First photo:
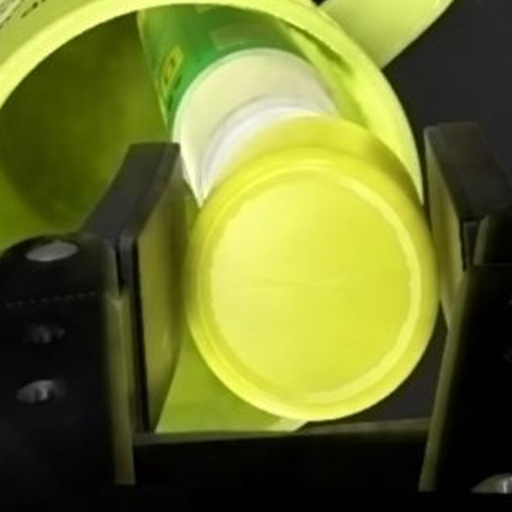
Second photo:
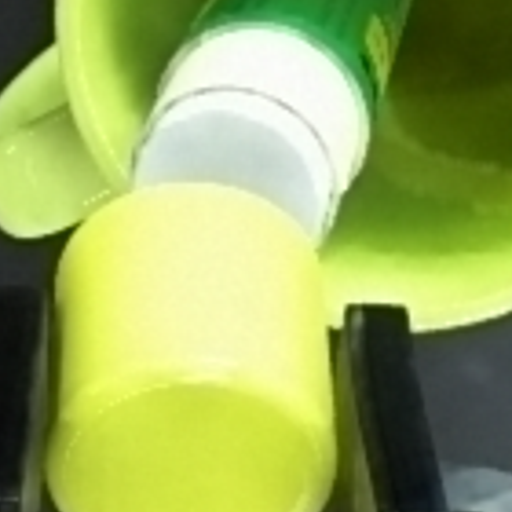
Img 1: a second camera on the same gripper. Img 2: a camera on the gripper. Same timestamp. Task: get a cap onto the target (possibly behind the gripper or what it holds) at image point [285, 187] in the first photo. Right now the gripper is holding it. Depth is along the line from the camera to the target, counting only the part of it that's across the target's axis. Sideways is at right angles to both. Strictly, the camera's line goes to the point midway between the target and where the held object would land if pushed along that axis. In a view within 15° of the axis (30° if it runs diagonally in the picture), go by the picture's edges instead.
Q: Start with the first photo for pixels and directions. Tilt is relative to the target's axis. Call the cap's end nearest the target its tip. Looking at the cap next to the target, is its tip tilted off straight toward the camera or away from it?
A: Its tip is tilted off away from the camera.
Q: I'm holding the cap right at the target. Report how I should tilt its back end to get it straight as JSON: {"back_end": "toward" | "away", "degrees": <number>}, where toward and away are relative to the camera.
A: {"back_end": "away", "degrees": 16}
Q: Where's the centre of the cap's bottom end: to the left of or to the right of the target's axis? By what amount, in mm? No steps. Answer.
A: 0.9 mm right
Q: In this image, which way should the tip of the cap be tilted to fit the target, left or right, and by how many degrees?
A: Left, 7 degrees
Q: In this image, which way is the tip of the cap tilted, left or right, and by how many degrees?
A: Right, 7 degrees
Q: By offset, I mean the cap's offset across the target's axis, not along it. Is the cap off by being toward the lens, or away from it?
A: Toward the lens, 1.6 mm.
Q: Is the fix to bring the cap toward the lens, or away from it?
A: Away from the lens, 1.6 mm.
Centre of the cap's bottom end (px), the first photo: [314, 229]
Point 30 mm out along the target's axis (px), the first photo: [329, 273]
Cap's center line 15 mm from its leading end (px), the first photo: [312, 254]
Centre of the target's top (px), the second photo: [225, 200]
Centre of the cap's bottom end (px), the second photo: [189, 287]
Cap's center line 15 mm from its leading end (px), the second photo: [189, 378]
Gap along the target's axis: 20.1 mm
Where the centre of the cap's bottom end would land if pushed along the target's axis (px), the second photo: [222, 213]
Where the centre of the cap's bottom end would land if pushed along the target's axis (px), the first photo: [286, 175]
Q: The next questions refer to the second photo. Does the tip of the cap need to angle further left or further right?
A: Further right
